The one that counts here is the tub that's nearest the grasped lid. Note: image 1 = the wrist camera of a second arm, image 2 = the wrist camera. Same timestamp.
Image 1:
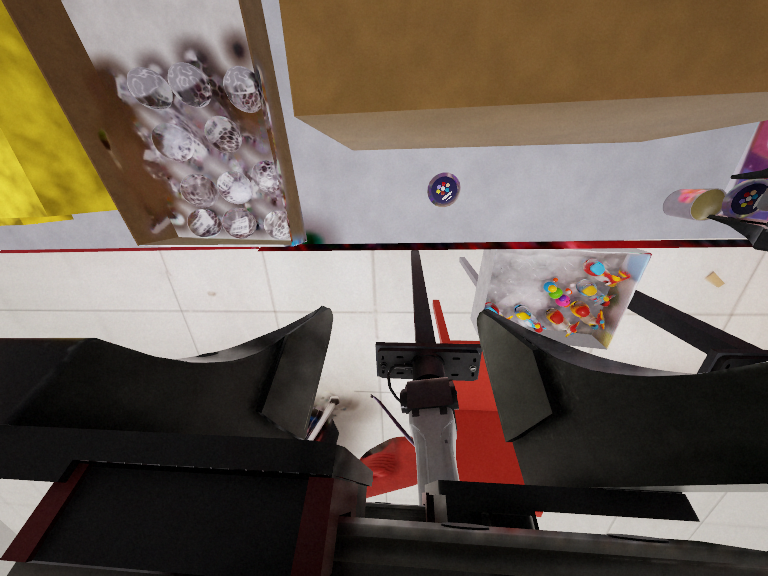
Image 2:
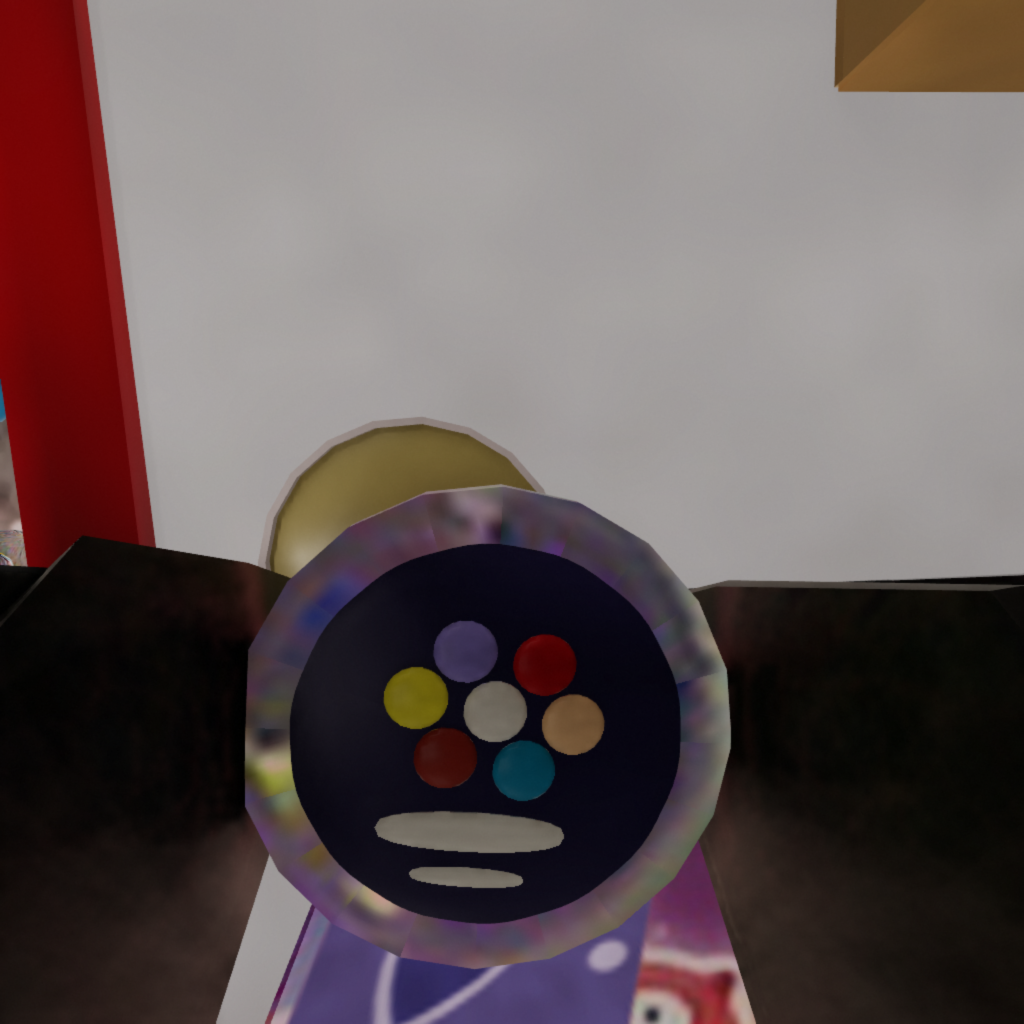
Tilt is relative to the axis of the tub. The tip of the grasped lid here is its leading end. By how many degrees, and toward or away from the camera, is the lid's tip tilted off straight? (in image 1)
2 degrees, away from the camera.
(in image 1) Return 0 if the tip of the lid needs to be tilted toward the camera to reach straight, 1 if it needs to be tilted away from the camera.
0
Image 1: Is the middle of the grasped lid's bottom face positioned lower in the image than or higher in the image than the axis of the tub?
Higher
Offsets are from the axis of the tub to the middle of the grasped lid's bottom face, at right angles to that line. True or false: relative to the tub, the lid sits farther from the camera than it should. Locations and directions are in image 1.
True
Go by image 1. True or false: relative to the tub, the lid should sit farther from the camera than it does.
False
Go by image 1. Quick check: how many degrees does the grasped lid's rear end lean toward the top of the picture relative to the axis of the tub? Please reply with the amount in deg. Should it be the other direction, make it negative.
0
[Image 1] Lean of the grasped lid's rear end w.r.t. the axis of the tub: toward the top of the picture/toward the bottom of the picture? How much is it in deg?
0°
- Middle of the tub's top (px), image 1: [708, 205]
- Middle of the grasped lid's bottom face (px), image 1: [744, 199]
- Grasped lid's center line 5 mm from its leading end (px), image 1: [749, 199]
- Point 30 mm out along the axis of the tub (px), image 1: [734, 207]
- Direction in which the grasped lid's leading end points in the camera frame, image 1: [0.12, -0.39, 0.91]
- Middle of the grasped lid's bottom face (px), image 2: [487, 715]
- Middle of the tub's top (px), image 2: [414, 570]
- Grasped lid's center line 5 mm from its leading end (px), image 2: [488, 736]
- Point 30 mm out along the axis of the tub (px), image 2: [387, 636]
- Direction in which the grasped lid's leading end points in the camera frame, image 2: [-0.06, -0.09, 0.99]
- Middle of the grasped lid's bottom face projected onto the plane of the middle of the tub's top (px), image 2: [483, 631]
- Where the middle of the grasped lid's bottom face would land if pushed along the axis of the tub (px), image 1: [719, 197]
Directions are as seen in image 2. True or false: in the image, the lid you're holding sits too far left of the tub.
False
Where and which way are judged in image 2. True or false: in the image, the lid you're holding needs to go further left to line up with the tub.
True
